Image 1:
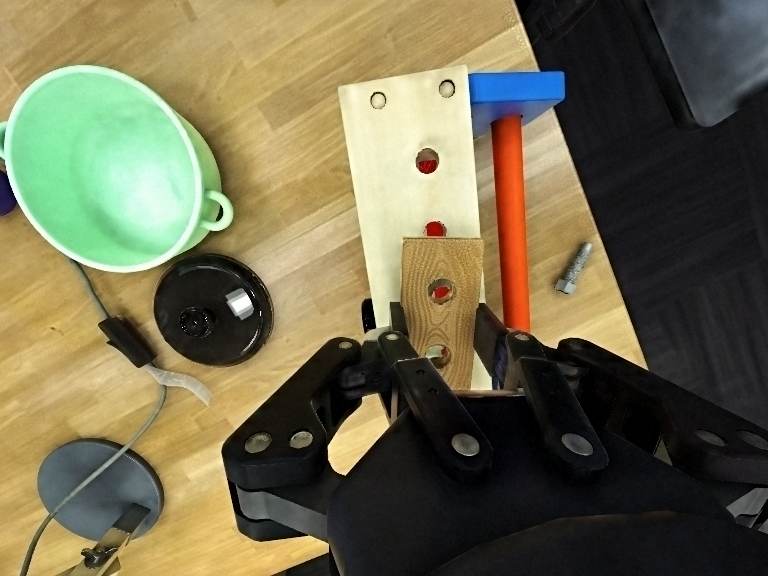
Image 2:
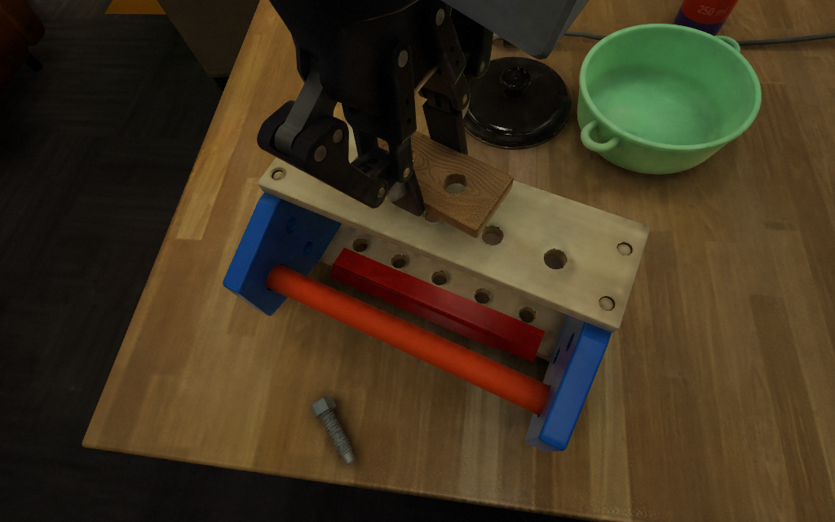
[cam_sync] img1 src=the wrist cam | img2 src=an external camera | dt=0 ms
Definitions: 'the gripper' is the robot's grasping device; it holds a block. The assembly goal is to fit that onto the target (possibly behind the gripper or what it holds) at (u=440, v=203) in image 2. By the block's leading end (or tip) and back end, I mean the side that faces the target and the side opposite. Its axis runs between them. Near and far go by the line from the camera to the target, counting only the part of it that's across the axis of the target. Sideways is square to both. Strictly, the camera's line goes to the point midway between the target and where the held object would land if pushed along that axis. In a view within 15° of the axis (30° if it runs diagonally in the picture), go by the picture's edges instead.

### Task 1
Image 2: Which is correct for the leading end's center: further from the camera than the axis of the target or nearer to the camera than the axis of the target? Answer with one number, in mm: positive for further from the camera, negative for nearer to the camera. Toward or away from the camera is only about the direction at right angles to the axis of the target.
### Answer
2
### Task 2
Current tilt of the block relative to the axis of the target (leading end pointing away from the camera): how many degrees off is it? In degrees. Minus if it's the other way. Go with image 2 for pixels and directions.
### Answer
0
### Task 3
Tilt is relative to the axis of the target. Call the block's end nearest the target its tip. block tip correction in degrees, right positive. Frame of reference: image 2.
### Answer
-3
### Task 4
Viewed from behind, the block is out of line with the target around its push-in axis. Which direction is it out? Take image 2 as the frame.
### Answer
Clockwise
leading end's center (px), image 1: (435, 317)
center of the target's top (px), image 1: (428, 297)
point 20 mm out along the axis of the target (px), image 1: (432, 307)
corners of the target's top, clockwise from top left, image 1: (336, 85), (468, 62), (498, 460), (399, 471)
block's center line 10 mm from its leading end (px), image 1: (438, 324)
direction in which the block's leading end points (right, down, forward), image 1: [-0.02, -0.25, 0.97]
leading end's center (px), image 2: (431, 180)
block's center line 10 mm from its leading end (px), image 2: (429, 170)
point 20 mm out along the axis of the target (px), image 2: (439, 185)
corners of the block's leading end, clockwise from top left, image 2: (392, 128), (513, 187), (476, 239), (354, 173)
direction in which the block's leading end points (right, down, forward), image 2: [0.13, 0.41, 0.91]
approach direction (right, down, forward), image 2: [0.08, 0.41, 0.91]
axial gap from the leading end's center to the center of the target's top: 23 mm
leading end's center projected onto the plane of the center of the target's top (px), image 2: (432, 200)
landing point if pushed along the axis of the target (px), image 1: (429, 306)
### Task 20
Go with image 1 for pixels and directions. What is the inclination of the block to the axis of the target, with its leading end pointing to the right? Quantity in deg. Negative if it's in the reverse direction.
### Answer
-1
